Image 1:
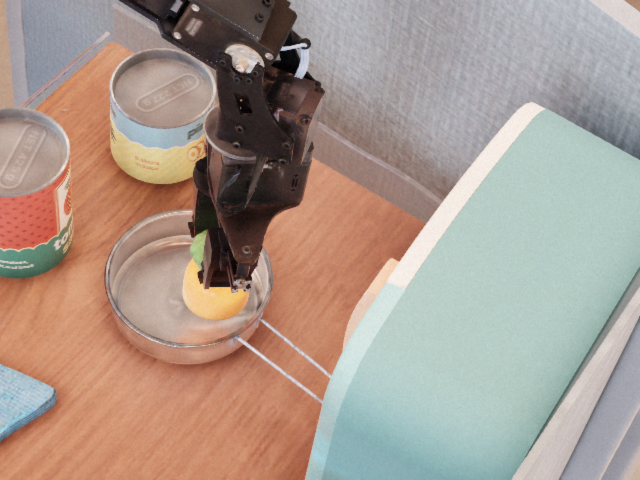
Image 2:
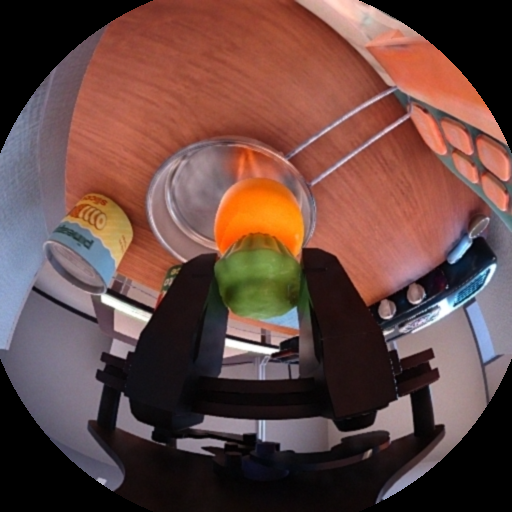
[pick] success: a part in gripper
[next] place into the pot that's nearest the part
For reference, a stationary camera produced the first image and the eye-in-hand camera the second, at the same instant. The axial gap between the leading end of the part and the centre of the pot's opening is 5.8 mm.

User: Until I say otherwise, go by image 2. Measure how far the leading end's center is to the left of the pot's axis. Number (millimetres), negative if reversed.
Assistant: -15.7
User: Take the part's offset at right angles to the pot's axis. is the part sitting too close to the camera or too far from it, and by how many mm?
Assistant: too close to the camera, 16.1 mm
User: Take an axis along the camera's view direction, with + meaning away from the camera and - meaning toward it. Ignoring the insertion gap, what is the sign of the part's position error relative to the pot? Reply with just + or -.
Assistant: -
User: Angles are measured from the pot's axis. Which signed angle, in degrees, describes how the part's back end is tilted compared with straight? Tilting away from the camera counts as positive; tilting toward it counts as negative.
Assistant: -1.9°
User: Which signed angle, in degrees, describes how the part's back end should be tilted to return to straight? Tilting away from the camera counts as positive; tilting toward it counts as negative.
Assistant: +1.9°
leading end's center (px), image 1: (215, 294)
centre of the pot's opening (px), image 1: (189, 275)
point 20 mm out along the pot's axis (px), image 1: (190, 255)
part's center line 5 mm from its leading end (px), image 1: (216, 289)
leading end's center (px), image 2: (259, 212)
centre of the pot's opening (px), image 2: (227, 227)
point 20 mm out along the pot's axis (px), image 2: (222, 253)
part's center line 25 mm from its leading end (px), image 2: (258, 248)
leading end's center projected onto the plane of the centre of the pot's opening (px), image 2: (259, 206)
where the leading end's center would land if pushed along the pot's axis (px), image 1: (215, 299)
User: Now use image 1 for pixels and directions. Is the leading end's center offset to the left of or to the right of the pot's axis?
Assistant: right
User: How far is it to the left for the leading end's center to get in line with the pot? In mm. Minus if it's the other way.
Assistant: 15.8
